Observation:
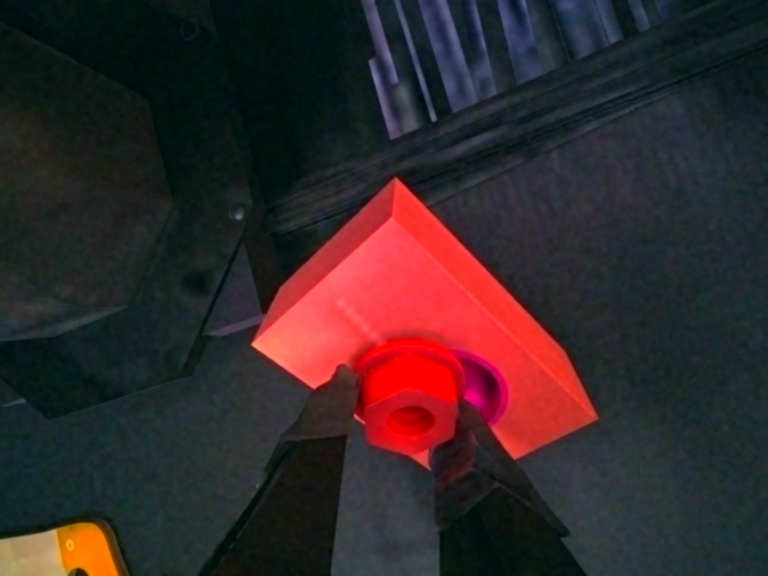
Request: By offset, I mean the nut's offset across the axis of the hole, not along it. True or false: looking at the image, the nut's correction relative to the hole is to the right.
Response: True
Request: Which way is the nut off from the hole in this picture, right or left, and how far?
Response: Left, 10 mm
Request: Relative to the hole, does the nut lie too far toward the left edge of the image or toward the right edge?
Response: It lies too far toward the left edge.
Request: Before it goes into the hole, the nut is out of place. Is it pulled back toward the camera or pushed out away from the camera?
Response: Pulled back
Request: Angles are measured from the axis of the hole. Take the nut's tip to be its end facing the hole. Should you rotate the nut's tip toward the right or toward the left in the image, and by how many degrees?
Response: Toward the right, 6°
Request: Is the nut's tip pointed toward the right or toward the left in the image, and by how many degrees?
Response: Toward the left, 6°
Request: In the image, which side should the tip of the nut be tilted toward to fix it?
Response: Right
